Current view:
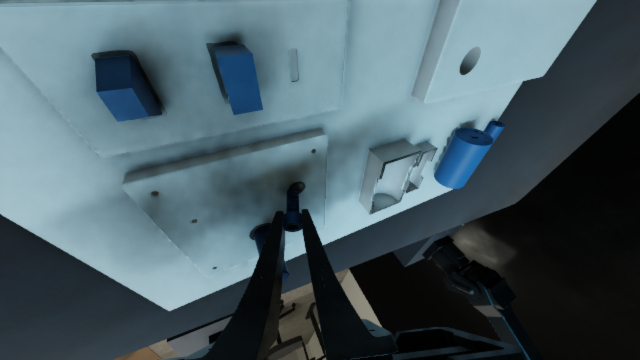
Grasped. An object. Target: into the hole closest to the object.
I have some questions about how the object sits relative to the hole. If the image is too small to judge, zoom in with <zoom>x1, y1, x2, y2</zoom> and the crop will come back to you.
<zoom>240, 160, 340, 260</zoom>
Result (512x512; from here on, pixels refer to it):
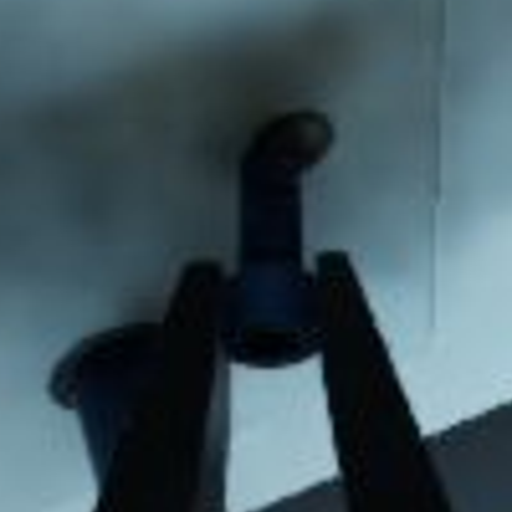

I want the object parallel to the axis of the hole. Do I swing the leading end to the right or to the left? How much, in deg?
Left, 21°

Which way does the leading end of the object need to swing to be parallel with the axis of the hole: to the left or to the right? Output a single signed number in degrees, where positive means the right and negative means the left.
-21

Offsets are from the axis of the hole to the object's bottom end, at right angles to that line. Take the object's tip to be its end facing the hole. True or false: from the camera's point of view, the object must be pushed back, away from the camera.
True

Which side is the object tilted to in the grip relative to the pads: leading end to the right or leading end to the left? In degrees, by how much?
0°

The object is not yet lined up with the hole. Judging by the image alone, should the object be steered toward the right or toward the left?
Toward the right

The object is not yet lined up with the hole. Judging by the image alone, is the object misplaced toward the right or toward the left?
Toward the left

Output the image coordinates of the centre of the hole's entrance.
(293, 144)

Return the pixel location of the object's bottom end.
(269, 160)

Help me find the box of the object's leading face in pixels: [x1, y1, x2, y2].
[239, 141, 299, 177]

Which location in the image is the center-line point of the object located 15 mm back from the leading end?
(270, 253)

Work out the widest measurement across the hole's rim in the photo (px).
62 px

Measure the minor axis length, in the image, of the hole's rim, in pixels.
41 px

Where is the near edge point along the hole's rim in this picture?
(283, 125)

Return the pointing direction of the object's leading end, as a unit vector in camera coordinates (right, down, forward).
[-0.09, -0.77, 0.63]

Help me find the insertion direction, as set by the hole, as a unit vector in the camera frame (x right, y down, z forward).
[-0.42, -0.63, 0.65]

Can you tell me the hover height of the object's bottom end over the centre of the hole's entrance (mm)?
3.3 mm

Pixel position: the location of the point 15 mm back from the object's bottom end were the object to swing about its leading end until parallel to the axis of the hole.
(309, 236)

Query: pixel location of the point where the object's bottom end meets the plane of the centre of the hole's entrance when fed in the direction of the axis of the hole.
(261, 144)

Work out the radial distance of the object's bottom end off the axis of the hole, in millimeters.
4.9 mm
